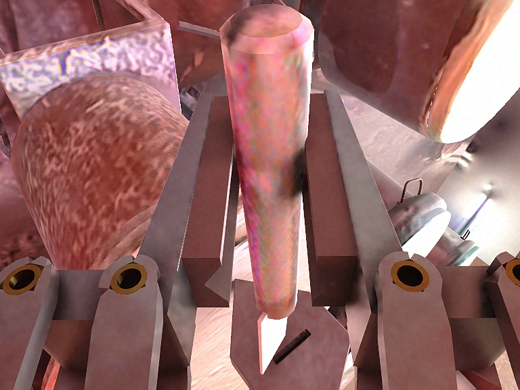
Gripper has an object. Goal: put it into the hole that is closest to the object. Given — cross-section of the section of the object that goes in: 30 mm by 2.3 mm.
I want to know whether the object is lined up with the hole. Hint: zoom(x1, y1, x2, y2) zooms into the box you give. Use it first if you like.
zoom(190, 250, 330, 390)
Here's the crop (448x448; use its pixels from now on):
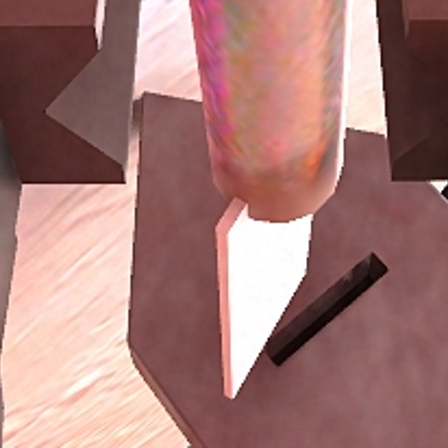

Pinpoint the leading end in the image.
(266, 331)

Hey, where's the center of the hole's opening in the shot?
(326, 307)

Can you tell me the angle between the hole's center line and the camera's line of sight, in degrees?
18.0°

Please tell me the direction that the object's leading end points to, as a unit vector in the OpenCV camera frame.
[0.03, 0.63, 0.78]

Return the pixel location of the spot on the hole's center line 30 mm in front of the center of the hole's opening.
(331, 259)

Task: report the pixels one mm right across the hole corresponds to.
4.5

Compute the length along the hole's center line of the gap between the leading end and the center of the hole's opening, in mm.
13.5 mm

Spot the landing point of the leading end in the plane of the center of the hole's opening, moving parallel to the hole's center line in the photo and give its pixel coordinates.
(266, 351)

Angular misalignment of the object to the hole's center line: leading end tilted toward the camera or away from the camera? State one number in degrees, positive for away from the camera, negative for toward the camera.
+0.8

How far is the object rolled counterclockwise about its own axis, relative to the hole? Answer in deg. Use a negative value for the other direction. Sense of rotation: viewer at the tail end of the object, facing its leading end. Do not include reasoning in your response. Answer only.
+19.4

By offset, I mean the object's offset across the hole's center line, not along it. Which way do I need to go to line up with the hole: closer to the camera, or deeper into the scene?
Deeper into the scene.

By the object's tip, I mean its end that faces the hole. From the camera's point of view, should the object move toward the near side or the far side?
Toward the far side.

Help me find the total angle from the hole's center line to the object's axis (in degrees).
0.8°
